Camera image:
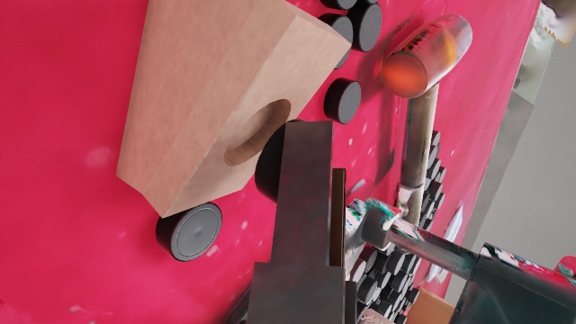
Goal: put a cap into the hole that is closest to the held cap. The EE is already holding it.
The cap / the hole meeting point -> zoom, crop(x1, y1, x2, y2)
crop(170, 60, 350, 240)
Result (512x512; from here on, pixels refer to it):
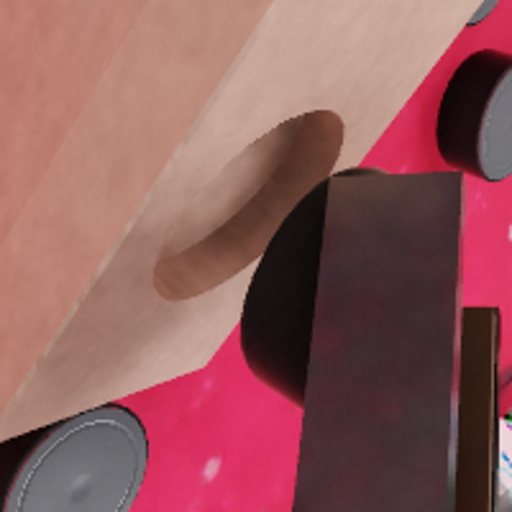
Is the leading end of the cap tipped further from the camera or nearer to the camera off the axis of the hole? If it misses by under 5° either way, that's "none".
Further
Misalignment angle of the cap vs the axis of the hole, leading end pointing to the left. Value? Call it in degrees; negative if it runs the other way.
+14
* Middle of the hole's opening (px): (252, 209)
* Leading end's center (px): (316, 273)
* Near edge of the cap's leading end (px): (269, 235)
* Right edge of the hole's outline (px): (342, 119)
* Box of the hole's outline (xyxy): [152, 109, 344, 300]
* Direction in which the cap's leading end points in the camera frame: [-0.79, -0.45, 0.42]
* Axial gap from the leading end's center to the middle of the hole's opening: 13.8 mm
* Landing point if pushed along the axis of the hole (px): (252, 208)
